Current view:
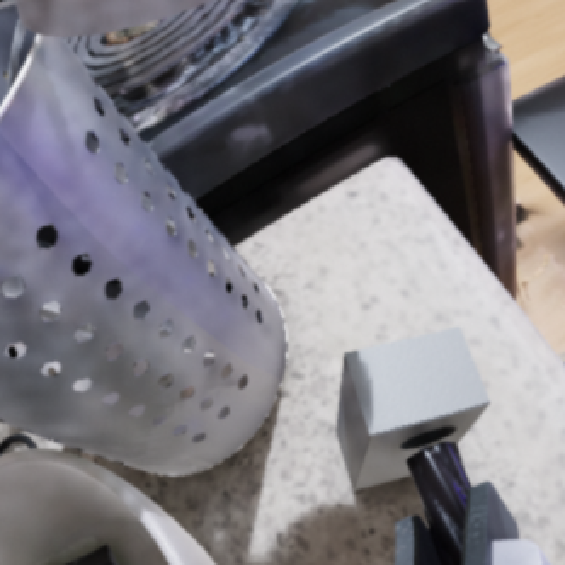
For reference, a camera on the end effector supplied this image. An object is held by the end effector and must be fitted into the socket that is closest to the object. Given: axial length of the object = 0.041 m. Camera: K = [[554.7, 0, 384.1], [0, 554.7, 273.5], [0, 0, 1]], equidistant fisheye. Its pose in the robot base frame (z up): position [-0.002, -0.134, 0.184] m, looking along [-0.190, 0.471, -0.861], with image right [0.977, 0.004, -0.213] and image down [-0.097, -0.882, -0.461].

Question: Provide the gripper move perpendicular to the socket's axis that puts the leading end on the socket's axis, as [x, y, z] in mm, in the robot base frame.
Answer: [0.4, 0.1, -2.2]
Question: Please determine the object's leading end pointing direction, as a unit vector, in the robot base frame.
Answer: [-0.30, 0.95, 0.00]
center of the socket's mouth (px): x=428, y=438
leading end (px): x=430, y=450
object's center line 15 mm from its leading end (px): x=446, y=495
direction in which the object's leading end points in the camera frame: [-0.29, -0.81, 0.51]
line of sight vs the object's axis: 78 deg
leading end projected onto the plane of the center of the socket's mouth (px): x=426, y=437
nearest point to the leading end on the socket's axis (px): x=432, y=450
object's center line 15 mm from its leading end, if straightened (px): x=446, y=495
